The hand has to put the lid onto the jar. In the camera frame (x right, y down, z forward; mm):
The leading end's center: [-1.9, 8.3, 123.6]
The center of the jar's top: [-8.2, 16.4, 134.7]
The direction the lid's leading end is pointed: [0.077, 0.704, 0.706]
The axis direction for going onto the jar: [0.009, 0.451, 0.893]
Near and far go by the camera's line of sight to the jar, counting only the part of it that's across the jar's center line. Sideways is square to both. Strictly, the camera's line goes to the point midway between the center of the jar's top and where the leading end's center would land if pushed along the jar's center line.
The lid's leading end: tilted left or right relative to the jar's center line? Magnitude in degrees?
2° right
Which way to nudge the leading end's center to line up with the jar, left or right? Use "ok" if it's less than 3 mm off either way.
Left
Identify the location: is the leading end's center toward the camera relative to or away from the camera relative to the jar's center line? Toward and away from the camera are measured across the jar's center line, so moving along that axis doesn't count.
Away
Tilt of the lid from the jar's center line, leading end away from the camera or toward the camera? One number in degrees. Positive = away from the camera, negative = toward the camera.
-18
